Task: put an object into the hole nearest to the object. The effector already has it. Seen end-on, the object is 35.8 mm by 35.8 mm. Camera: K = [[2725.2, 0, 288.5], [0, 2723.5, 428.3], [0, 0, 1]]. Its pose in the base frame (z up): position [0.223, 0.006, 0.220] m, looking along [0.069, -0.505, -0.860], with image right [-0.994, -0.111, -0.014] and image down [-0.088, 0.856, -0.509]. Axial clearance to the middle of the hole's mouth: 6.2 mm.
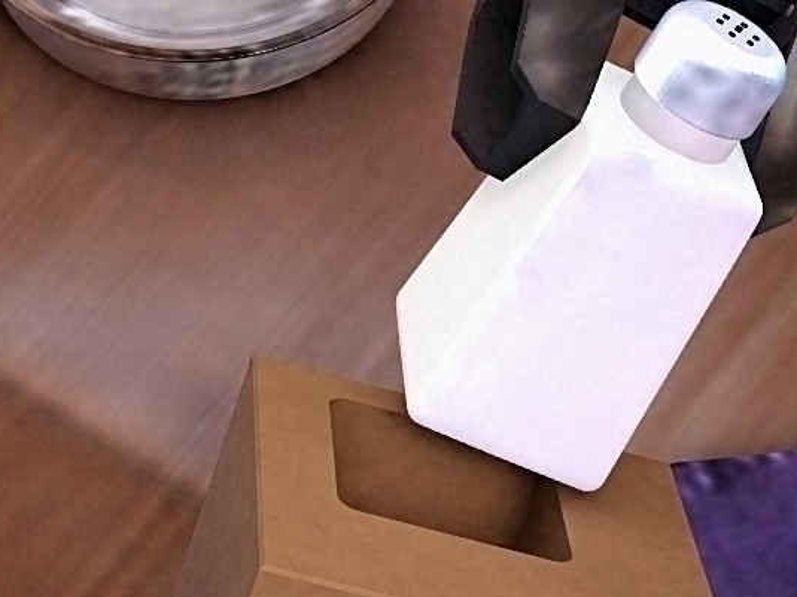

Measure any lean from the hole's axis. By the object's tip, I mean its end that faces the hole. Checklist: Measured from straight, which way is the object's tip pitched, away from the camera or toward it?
The tip is pitched 6° away from the camera.
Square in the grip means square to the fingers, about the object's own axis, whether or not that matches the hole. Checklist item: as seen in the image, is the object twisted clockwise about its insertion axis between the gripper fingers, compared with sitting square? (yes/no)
No
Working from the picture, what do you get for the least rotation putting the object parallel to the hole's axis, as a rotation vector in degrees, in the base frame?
[7, 8, 8]
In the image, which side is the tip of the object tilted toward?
Left
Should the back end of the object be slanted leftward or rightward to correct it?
It should be slanted leftward.
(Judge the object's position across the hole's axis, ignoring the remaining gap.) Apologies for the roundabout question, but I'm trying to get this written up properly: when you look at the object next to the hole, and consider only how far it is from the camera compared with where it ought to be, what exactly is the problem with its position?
It's too far from the camera
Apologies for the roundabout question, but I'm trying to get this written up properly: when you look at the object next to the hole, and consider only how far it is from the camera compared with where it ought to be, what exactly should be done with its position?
Move it closer to the camera
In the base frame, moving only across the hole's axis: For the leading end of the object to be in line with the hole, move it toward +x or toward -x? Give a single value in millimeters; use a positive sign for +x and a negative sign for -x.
+4
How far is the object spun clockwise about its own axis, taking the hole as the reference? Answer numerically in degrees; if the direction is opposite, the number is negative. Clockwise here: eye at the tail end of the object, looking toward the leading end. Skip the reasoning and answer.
-4
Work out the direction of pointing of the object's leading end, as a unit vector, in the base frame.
[0.42, 0.41, -0.81]
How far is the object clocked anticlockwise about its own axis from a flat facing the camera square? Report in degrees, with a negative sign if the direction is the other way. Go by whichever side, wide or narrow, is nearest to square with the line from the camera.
+23
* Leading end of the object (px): (490, 399)
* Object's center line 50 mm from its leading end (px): (649, 162)
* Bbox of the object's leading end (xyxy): [390, 302, 594, 501]
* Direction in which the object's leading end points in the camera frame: [-0.45, 0.73, 0.52]
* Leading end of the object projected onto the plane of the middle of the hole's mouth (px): (478, 432)
